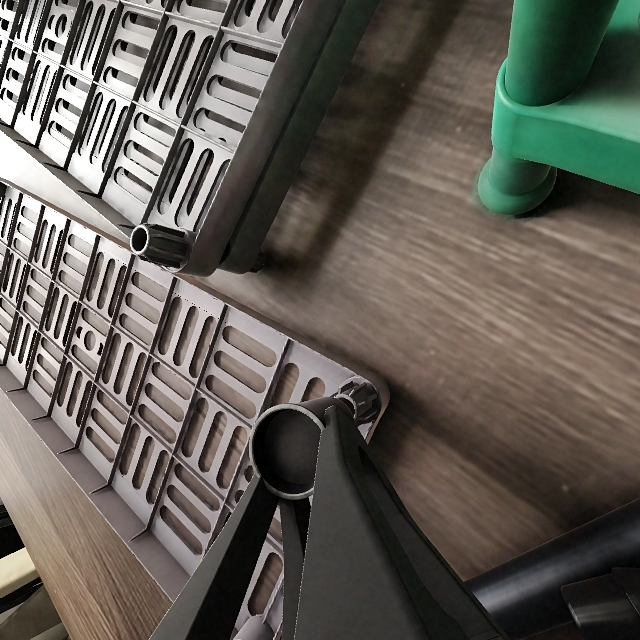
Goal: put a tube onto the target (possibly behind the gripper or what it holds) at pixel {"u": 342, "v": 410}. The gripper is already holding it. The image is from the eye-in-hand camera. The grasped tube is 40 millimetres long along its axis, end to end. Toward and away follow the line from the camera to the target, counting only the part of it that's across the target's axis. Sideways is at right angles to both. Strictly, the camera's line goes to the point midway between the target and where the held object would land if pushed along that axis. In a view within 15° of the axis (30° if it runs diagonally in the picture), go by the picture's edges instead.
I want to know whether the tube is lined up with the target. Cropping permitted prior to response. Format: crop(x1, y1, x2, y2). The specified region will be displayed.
crop(230, 350, 400, 520)
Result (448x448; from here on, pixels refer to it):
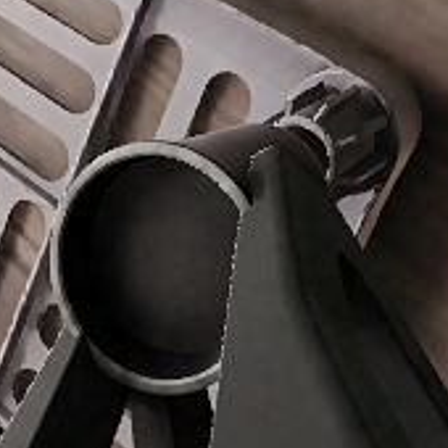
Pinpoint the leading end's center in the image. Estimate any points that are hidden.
(262, 194)
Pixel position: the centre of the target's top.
(297, 159)
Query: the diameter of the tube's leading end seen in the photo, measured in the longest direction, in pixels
149
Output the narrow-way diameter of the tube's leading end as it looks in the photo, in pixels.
133
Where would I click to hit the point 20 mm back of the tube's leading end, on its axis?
(216, 224)
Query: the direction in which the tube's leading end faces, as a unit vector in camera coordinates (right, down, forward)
[0.33, 0.10, 0.94]
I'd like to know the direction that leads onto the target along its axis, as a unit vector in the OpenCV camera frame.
[0.45, 0.03, 0.89]
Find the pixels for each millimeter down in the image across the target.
6.1
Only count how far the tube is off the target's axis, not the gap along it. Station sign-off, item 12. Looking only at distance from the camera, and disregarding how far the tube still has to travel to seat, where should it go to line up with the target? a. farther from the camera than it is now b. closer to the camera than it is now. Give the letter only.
b
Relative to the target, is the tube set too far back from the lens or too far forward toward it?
Too far back from the lens, 3 mm.
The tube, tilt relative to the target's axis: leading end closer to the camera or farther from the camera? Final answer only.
farther
